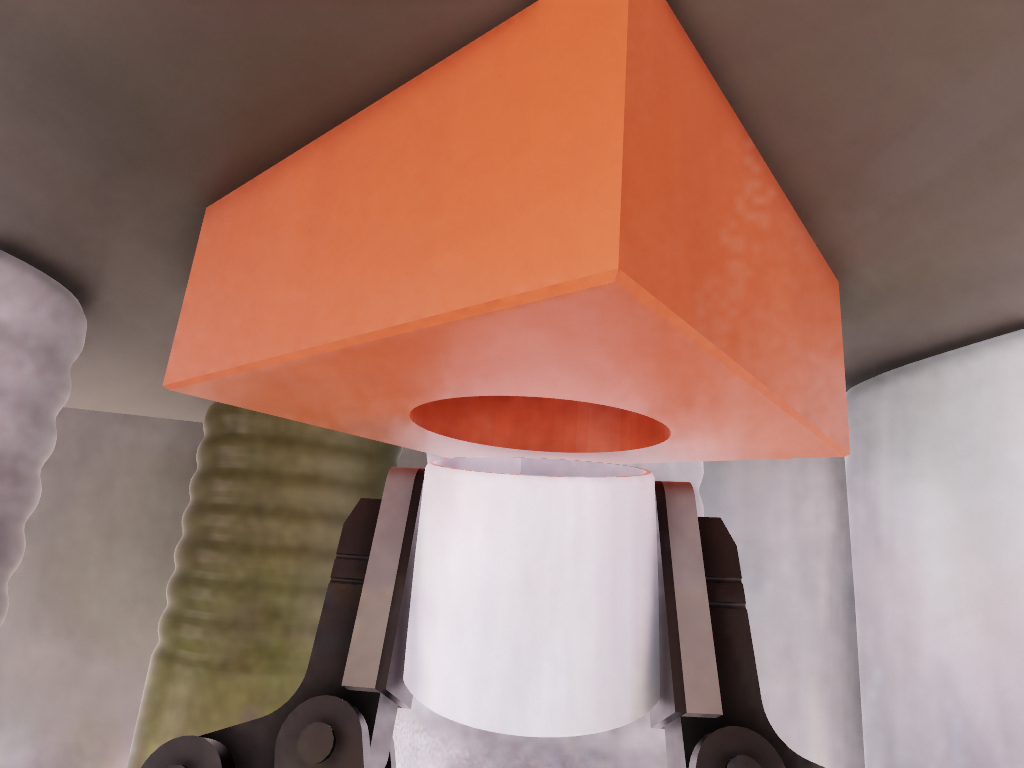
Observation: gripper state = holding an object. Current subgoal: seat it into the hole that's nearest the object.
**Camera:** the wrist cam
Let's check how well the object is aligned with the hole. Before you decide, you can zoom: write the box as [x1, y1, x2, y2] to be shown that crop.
[330, 328, 770, 768]
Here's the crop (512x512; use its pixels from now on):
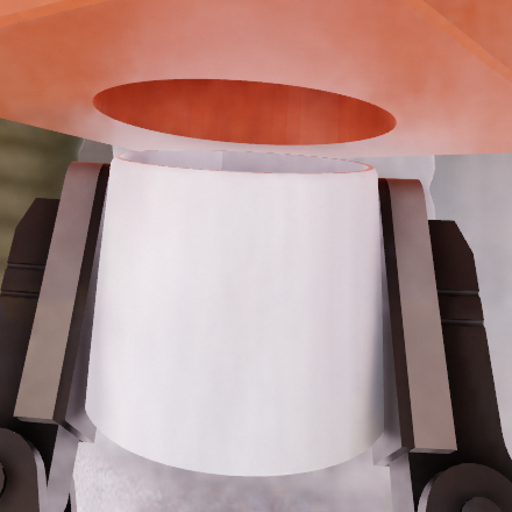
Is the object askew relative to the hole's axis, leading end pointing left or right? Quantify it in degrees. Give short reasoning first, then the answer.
Leading end at [243, 159]
30 mm back along its center line: [235, 361]
If it were straight, that would be at [228, 373]
The difference has a component of 6.6 px right
At about 6.93 px/mm, that's 6.6 / 6.93 = 1.0 mm
Its tail end leans asin(1.0 / 30) = 2° that way, so its leading end points left
Final answer: 2° left
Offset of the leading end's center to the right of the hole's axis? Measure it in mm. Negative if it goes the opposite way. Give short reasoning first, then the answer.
Leading end at [243, 159], hole at [242, 118]
Gap along the axis ≈ 5.6 mm
Pushed straight in, it lands at [245, 123]
Its miss has a component of 3.8 px right
Scale that way ≈ 6.63 px/mm
Offset = 3.8 / 6.63 = 0.6 mm
Final answer: 0.6
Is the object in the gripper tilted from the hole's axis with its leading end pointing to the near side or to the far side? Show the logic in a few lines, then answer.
If it were straight, the object would be seen about 82° from end-on
It's seen about 95° from end-on
Its tail end leans 95 - 82 = 13° to the far side, so its leading end points to the near side
Final answer: near side
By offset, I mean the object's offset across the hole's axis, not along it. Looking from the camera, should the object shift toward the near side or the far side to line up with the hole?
Near side
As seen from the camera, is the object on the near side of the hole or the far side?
far
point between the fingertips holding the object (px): [241, 223]
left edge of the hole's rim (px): [94, 107]
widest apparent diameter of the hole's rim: 304 px
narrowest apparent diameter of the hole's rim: 63 px
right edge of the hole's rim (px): [393, 129]
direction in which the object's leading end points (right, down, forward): [0.04, -1.00, 0.05]
